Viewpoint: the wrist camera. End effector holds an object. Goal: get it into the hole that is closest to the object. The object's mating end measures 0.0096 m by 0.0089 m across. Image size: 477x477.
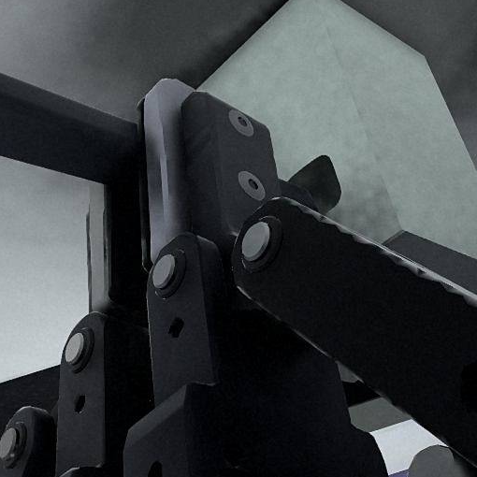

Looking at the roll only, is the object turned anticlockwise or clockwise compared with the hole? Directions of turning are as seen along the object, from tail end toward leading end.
Anticlockwise

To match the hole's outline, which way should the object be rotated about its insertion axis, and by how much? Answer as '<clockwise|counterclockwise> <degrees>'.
clockwise 9

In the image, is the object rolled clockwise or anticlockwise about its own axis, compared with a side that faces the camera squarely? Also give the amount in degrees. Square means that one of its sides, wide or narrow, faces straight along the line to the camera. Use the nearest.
Clockwise, 34 degrees

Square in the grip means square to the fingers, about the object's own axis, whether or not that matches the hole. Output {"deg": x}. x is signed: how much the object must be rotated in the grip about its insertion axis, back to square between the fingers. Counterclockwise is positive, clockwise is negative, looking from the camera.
{"deg": -8}

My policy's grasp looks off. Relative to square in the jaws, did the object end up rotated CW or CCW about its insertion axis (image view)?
CCW

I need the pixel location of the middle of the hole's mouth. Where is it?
[311, 191]

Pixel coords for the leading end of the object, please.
[301, 214]

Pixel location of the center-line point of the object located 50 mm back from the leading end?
[88, 144]

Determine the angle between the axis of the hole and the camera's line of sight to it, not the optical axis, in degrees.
46 degrees

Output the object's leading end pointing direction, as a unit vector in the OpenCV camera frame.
[0.69, 0.21, 0.69]

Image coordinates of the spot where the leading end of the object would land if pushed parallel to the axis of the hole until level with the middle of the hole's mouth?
[305, 215]
